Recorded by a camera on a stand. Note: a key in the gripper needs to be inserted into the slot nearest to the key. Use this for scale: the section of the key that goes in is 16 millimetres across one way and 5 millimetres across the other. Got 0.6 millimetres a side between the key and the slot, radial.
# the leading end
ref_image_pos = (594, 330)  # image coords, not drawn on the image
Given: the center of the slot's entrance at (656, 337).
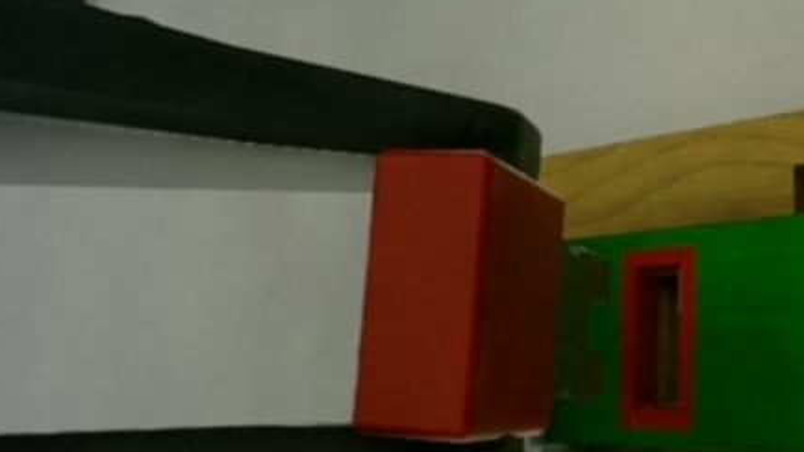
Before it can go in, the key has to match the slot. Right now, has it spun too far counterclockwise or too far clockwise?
clockwise

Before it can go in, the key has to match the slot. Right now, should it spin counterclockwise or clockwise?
counterclockwise

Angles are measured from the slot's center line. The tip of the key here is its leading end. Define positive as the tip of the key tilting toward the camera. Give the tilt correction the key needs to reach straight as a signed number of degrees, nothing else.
27.2

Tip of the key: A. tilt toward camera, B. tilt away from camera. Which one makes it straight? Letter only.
A

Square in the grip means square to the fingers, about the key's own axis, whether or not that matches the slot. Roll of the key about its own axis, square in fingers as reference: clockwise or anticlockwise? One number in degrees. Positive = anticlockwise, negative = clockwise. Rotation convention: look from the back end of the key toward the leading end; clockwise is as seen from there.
-1.5

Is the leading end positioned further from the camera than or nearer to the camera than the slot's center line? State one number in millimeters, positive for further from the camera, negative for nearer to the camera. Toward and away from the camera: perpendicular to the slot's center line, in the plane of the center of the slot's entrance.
-0.3

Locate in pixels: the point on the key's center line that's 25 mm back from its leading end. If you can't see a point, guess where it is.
(530, 315)

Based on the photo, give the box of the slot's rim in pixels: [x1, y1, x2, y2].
[635, 267, 677, 407]

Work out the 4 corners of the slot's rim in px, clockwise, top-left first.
(637, 270), (677, 267), (675, 407), (635, 406)

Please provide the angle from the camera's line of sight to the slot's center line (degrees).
39.1

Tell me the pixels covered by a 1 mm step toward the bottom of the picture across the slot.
7.9

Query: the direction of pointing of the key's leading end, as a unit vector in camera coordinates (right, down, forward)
[0.24, 0.14, 0.96]

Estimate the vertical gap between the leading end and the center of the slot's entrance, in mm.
12.1

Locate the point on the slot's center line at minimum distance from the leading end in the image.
(592, 331)

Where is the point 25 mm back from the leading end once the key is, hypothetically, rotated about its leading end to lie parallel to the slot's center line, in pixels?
(432, 314)

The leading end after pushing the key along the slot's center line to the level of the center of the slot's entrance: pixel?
(658, 336)

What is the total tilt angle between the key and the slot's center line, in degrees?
27.2
